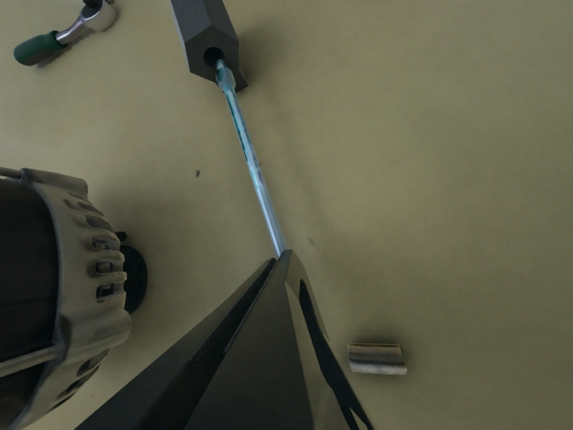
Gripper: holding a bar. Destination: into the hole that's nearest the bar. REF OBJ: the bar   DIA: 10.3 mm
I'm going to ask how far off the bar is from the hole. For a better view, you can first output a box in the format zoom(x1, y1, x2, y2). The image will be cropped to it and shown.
zoom(150, 20, 250, 120)
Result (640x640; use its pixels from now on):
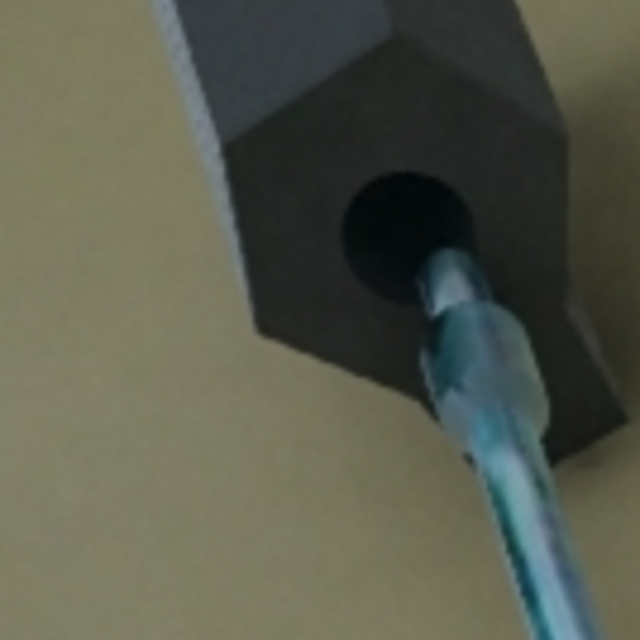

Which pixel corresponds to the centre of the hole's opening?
(410, 240)

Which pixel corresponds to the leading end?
(449, 273)

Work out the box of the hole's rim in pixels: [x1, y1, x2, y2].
[341, 172, 477, 304]

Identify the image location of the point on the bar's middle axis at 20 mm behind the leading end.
(500, 431)

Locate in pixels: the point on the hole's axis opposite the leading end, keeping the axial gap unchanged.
(414, 249)

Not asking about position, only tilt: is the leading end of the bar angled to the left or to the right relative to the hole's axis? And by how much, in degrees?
2 degrees right

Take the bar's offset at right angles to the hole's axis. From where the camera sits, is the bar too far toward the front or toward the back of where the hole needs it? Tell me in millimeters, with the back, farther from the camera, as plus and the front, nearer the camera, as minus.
+3.2 mm

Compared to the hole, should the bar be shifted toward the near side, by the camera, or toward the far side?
Toward the near side, 3.2 mm.

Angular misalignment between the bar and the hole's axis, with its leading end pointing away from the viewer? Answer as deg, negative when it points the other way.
-1

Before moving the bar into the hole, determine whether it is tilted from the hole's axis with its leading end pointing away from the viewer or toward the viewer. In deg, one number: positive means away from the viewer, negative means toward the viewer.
-1
